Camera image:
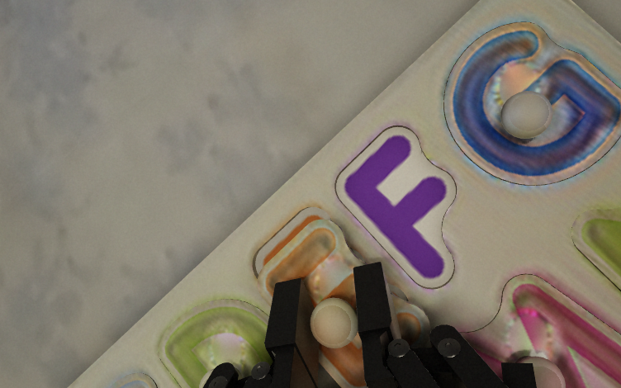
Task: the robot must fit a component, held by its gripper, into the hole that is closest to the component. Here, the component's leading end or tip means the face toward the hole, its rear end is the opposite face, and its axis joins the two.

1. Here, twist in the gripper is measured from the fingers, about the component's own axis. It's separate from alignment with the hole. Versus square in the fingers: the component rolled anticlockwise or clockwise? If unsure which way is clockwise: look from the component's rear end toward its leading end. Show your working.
Across its leading end, its midline runs from (287, 245) to (400, 366)
Square in the fingers, that would run from (324, 224) to (359, 386)
So it's rolled about 32° anticlockwise
=> Anticlockwise
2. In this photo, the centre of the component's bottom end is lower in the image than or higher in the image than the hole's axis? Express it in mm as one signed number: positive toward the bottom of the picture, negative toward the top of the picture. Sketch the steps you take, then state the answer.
Leading end at (341, 303), hole at (327, 285)
Gap along the axis ≈ 8.4 mm
Pushed straight in, it lands at (345, 297)
Its miss has a component of 11.5 px toward the bottom of the picture
Scale that way ≈ 3.32 px/mm
Offset = 11.5 / 3.32 = 3.5 mm
=> 3.5
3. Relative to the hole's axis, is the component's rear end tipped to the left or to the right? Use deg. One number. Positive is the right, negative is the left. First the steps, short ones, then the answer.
Leading end at (341, 303)
10 mm back along its center line: (335, 308)
If it were straight, that would be at (335, 310)
The difference has a component of 0.1 px to the left
At about 3.76 px/mm, that's 0.1 / 3.76 = 0.0 mm
Its rear end leans asin(0.0 / 10) = 0° that way
=> 0
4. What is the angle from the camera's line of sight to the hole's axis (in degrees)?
14°
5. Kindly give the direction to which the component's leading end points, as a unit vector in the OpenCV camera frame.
[0.22, 0.11, 0.97]
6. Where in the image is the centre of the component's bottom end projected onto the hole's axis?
(322, 290)
